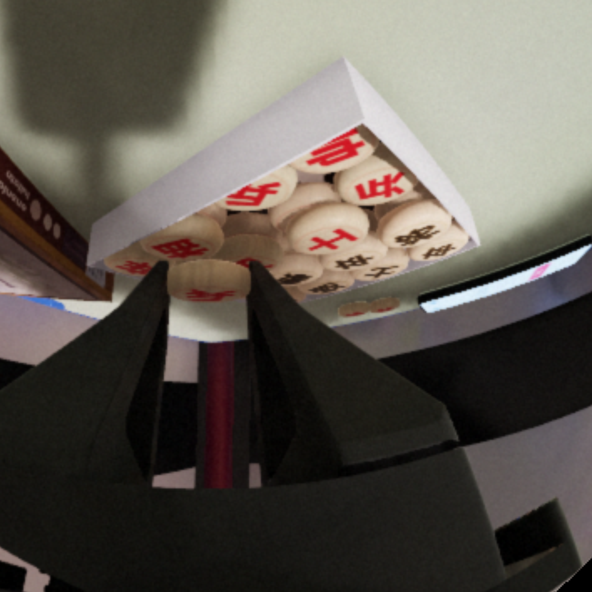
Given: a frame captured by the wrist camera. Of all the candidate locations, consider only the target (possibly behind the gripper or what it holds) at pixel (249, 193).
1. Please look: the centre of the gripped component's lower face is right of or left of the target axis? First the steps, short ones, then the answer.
Leading end at (208, 270), target at (249, 193)
Gap along the axis ≈ 14.9 mm
Pushed straight on, it lands at (208, 226)
Its miss has a component of 41.7 px left
Scale that way ≈ 3.37 px/mm
Offset = 41.7 / 3.37 = 12.4 mm
Final answer: left
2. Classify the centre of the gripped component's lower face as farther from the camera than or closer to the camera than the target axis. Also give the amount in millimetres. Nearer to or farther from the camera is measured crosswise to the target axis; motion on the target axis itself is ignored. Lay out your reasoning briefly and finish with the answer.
Leading end at (208, 270), target at (249, 193)
Gap along the axis ≈ 14.9 mm
Pushed straight on, it lands at (208, 226)
Its miss has a component of 31.1 px farther from the camera
Scale that way ≈ 1.5 px/mm
Offset = 31.1 / 1.5 = 20.7 mm
Final answer: farther, 20.7 mm
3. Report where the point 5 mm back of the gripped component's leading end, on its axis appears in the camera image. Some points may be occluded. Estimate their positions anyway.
(208, 286)
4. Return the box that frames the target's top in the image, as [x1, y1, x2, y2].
[205, 169, 295, 213]
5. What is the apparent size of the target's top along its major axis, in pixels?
90 px
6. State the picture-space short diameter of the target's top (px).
44 px
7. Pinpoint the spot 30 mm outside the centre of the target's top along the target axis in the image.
(255, 302)
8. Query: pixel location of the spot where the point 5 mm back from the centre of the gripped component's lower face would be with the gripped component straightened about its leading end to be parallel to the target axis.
(208, 285)
